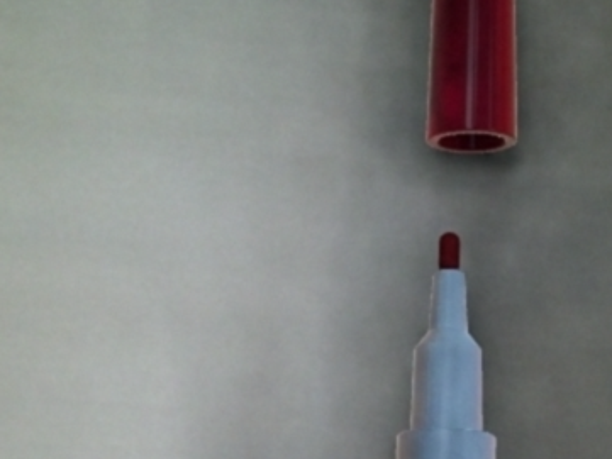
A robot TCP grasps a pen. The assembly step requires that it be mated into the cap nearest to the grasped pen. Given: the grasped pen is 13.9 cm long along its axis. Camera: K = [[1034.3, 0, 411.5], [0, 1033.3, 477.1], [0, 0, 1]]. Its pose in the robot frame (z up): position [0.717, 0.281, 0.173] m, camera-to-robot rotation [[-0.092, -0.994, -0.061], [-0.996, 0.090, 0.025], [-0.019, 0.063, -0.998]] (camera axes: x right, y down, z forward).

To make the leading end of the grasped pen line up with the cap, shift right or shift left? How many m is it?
Right, 0.0036 m
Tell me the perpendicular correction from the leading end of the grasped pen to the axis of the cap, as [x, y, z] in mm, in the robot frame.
[-0.3, -4.1, -21.8]
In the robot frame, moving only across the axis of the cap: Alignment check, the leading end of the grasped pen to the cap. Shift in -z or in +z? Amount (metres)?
-z, 0.0218 m
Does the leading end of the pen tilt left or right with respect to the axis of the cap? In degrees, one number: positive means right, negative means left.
0
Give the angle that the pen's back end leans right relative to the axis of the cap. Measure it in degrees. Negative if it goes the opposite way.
0
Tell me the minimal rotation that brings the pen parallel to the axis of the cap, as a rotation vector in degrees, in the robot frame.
[-1, -12, 0]
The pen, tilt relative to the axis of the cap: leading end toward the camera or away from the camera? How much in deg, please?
Away, 12°
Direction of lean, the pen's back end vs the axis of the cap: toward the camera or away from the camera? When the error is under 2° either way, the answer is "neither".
Toward
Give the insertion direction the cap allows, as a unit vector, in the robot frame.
[0.99, -0.10, 0.01]
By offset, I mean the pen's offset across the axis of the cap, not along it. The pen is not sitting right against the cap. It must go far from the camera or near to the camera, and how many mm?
Far from the camera, by 21.9 mm.
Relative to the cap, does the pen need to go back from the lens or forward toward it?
Back from the lens, 21.9 mm.
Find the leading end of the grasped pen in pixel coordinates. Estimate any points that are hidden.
(449, 233)
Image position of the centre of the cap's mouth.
(471, 142)
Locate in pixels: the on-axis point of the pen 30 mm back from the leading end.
(446, 410)
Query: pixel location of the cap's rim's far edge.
(471, 150)
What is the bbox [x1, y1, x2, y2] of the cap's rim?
[438, 133, 504, 150]
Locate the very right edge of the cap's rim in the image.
(505, 142)
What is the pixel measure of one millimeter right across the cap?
5.4
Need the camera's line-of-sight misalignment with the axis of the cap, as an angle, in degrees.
76°
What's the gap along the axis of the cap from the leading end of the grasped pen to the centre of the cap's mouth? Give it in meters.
0.0203 m
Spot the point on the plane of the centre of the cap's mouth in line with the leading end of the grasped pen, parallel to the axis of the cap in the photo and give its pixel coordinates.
(451, 108)
